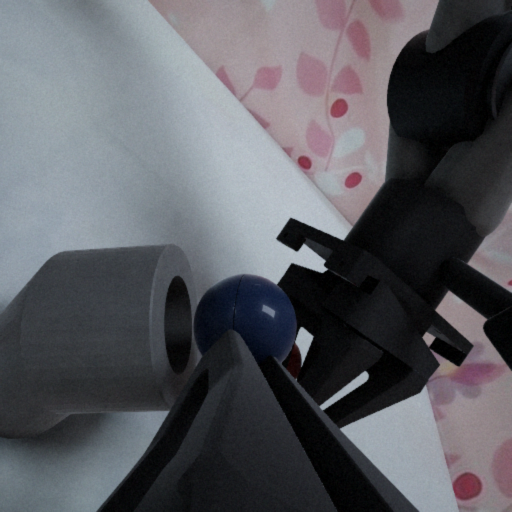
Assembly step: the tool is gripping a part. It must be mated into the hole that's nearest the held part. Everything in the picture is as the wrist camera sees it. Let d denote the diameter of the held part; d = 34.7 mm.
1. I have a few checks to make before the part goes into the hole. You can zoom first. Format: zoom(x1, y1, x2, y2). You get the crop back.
zoom(100, 230, 350, 480)
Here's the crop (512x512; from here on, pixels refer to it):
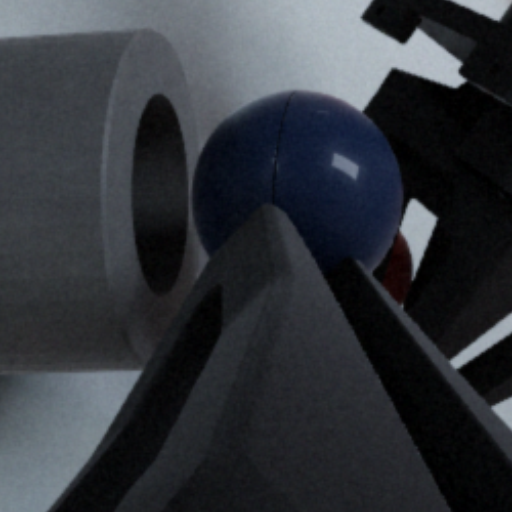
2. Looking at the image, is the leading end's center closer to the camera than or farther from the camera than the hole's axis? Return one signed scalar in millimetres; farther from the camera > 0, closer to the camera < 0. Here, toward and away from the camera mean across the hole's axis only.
-6
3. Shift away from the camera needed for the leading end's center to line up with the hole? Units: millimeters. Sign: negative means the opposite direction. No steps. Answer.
6
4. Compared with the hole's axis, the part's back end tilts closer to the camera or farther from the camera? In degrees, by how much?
Closer, 4.9°
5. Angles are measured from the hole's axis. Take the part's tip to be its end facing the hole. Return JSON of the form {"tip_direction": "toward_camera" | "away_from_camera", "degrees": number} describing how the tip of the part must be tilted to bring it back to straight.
{"tip_direction": "toward_camera", "degrees": 4.9}
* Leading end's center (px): (197, 190)
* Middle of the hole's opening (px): (163, 192)
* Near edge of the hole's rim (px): (131, 194)
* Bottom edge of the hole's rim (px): (165, 295)
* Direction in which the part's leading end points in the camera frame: [-0.98, 0.00, 0.18]
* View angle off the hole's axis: 73.9°
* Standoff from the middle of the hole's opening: 8 mm
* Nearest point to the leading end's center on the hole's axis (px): (205, 190)
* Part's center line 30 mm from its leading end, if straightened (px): (373, 182)
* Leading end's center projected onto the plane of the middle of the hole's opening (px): (153, 192)
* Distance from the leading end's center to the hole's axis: 6 mm
